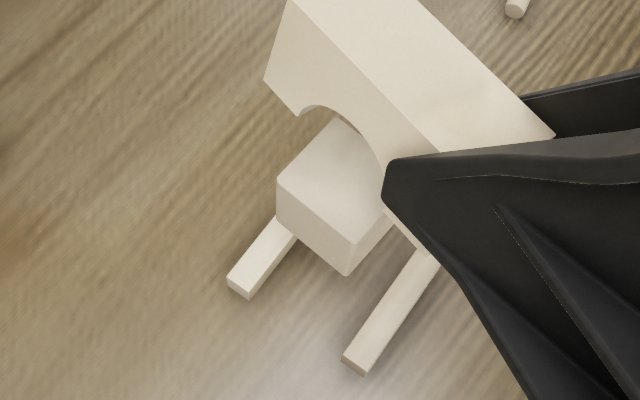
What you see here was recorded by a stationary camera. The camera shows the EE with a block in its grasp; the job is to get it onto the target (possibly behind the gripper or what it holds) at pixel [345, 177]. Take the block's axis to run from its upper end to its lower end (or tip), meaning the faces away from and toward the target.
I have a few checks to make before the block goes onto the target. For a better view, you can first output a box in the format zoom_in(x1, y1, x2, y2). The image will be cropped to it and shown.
zoom_in(180, 0, 550, 370)
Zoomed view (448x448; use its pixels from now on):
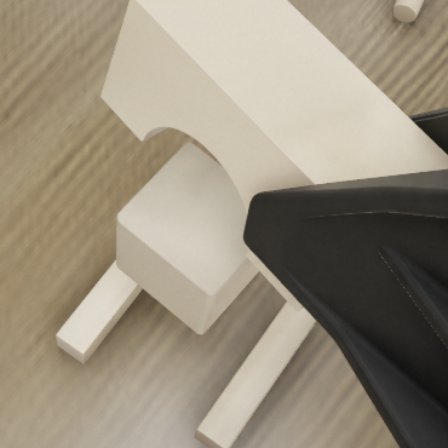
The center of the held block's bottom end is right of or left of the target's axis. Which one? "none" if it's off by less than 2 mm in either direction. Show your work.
Lower end at [242, 171], target at [200, 215]
Gap along the axis ≈ 26.8 mm
Pushed straight on, it lands at [228, 225]
Its miss has a component of 29.5 px right
Scale that way ≈ 4.23 px/mm
Offset = 29.5 / 4.23 = 7.0 mm
So: right
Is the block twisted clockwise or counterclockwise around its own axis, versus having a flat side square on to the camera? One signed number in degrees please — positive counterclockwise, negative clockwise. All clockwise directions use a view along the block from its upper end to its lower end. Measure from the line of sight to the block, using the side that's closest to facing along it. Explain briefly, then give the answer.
Across its lower end, its midline runs from [150, 73] to [343, 278]
Square to the camera, that would run from [113, 102] to [373, 240]
So it's rolled about 24° clockwise
So: -24
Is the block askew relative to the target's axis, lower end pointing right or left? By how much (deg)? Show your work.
Lower end at [242, 171]
20 mm back along its center line: [276, 109]
If it were straight, that would be at [256, 122]
The difference has a component of 16.7 px right
At about 5.21 px/mm, that's 16.7 / 5.21 = 3.2 mm
Its upper end leans asin(3.2 / 20) = 9° that way, so its lower end points left
So: left, 9°
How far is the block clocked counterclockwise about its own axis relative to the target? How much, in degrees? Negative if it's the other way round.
-10
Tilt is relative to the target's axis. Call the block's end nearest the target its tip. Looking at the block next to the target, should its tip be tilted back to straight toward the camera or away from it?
Its tip should be tilted back away from the camera.
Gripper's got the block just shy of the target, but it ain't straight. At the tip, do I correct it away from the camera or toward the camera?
Away
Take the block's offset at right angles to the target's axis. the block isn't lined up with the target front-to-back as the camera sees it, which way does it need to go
back, away from the camera
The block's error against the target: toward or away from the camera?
Toward
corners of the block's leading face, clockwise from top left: [99, 96], [196, 51], [387, 246], [297, 312]
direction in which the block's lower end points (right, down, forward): [-0.26, 0.54, 0.80]
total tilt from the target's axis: 15°
